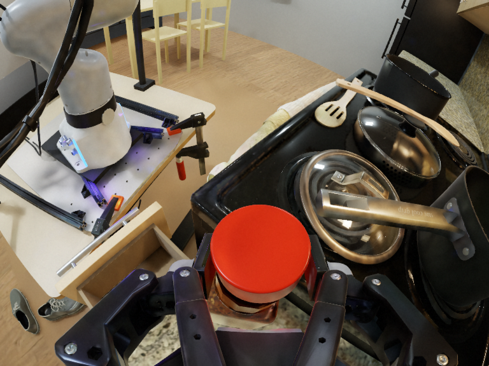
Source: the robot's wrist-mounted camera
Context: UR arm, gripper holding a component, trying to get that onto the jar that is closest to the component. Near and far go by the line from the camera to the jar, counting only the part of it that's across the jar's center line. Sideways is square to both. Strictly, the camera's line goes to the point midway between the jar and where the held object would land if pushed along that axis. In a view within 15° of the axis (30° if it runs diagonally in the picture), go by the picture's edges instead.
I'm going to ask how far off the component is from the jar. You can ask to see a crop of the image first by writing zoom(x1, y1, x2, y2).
zoom(180, 170, 340, 330)
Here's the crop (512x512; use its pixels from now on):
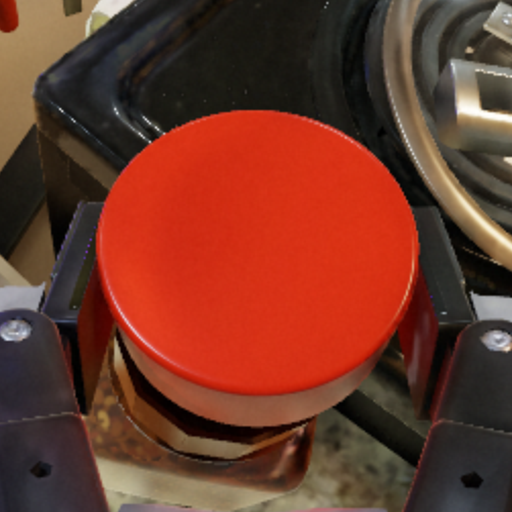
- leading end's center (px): [255, 297]
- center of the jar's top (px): [236, 328]
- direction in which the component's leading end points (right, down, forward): [0.04, 0.63, 0.77]
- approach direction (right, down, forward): [-0.12, 0.61, 0.78]
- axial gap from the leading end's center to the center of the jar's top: 6.5 mm
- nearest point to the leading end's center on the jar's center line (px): [241, 319]
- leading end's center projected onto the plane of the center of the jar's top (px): [249, 306]
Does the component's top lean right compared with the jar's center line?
no
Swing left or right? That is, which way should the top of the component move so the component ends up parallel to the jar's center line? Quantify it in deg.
9° right
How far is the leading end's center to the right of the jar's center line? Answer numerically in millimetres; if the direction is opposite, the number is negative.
0.1
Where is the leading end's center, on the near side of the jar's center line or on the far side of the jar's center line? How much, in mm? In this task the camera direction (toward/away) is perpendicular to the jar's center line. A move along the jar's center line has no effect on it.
5.5 mm to the far side
